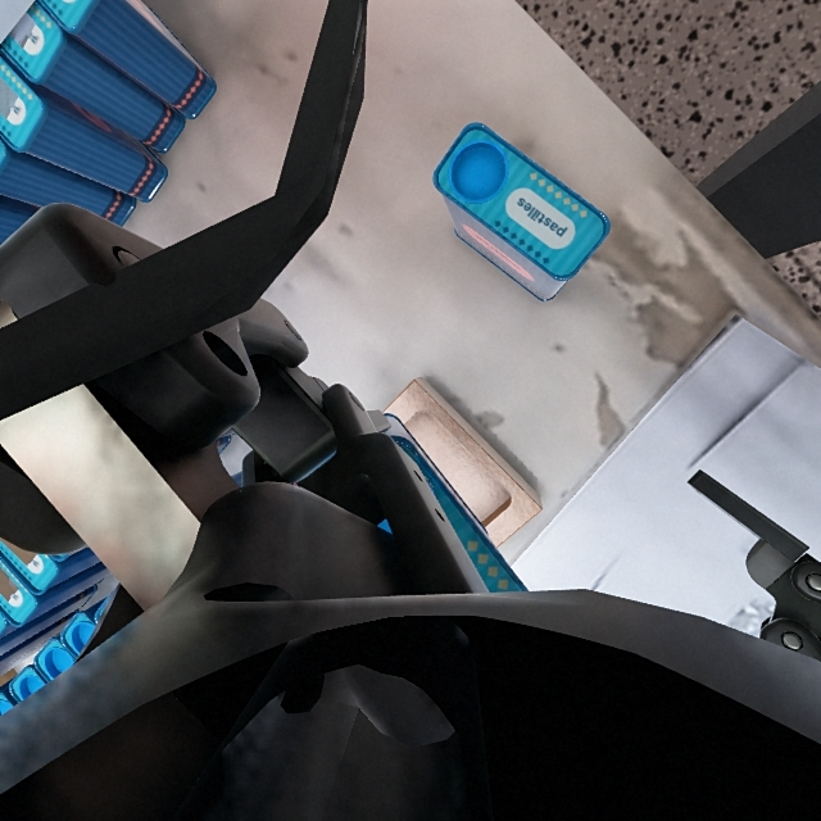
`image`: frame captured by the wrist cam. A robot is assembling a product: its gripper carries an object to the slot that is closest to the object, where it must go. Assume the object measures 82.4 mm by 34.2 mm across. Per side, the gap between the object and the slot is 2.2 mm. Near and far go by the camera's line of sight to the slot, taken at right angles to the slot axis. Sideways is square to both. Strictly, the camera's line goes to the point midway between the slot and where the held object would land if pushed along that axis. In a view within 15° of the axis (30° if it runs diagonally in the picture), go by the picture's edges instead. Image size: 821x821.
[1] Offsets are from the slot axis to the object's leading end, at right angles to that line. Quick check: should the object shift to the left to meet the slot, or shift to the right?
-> It should shift to the right.
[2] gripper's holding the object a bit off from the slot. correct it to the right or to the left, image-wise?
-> to the right
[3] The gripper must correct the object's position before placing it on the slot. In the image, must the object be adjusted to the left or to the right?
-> To the right
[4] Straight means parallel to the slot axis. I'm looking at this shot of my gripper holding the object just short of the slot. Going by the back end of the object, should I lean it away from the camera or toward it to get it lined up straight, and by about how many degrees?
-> Away from the camera, 11.4°
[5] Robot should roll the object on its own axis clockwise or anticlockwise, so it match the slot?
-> anticlockwise
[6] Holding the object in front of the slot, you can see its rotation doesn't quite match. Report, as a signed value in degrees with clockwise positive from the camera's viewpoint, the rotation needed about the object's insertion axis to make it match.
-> -7.4 degrees
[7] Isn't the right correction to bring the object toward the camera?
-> No
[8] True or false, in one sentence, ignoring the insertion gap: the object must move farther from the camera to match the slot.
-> True, it must move farther from the camera.
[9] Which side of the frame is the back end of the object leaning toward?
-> Right
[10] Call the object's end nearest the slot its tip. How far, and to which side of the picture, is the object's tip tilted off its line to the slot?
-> 12.2° to the left
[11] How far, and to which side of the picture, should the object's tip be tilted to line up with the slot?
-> 12.2° to the right
